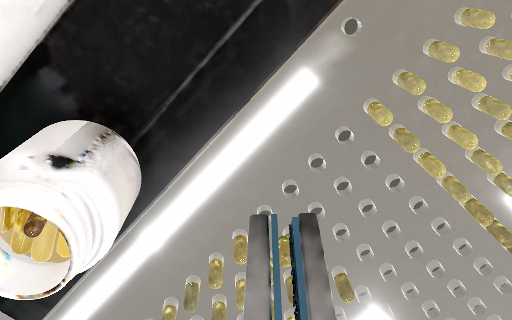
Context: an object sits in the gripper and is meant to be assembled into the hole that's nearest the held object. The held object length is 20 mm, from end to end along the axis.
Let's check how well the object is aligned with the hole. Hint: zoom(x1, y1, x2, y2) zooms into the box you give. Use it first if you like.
zoom(200, 170, 330, 300)
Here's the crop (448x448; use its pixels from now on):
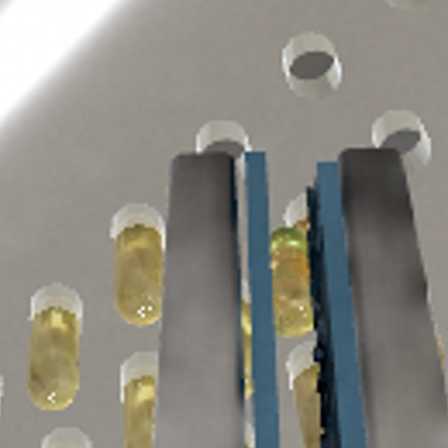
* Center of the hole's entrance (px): (224, 162)
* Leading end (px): (286, 244)
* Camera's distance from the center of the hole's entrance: 19.6 cm
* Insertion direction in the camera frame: [-0.05, -0.35, 0.93]
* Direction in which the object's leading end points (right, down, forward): [0.03, -0.18, 0.98]
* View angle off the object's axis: 20.3°
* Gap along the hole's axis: 22.9 mm
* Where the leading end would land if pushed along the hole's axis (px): (265, 146)
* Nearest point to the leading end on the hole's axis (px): (240, 263)
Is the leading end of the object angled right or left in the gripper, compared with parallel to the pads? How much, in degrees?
0.0°
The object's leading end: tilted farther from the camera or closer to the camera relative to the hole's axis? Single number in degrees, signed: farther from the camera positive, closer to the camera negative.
10.9
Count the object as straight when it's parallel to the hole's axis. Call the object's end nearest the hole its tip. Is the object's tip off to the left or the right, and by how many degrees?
The right, 2.7°
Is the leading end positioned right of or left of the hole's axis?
Right
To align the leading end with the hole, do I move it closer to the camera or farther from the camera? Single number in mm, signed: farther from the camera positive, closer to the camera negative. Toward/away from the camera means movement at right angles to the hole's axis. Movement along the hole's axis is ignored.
1.2
